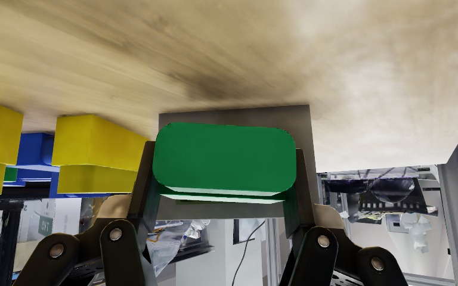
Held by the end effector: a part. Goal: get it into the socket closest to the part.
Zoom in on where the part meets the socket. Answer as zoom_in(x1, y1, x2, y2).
zoom_in(130, 100, 290, 260)
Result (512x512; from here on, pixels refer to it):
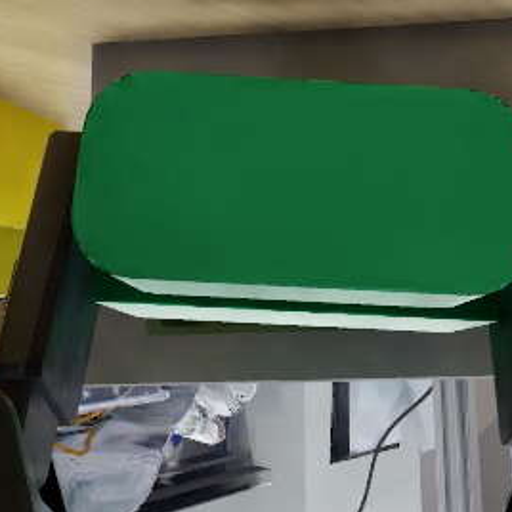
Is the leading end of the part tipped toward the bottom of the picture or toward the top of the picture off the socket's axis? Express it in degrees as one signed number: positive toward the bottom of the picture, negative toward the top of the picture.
5
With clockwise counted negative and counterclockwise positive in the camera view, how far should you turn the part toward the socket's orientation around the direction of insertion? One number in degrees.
+4°
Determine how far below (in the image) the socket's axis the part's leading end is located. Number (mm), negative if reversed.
0.1
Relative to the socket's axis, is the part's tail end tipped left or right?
right
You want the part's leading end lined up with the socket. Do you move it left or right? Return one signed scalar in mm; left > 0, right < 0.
0.6
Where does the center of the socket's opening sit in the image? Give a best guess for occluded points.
(302, 249)
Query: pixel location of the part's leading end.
(298, 245)
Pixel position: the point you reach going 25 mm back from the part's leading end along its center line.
(301, 224)
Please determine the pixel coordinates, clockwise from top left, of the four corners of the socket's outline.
(162, 183), (443, 171), (453, 319), (160, 327)
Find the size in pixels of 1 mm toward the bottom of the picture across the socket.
4.6
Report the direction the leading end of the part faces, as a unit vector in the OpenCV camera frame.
[-0.04, 0.29, 0.96]
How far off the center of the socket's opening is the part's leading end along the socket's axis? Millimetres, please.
Unclear when looking along the axis: roughly 5 to 23 mm. A side view would settle it.
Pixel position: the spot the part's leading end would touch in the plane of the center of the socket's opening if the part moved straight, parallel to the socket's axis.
(305, 249)
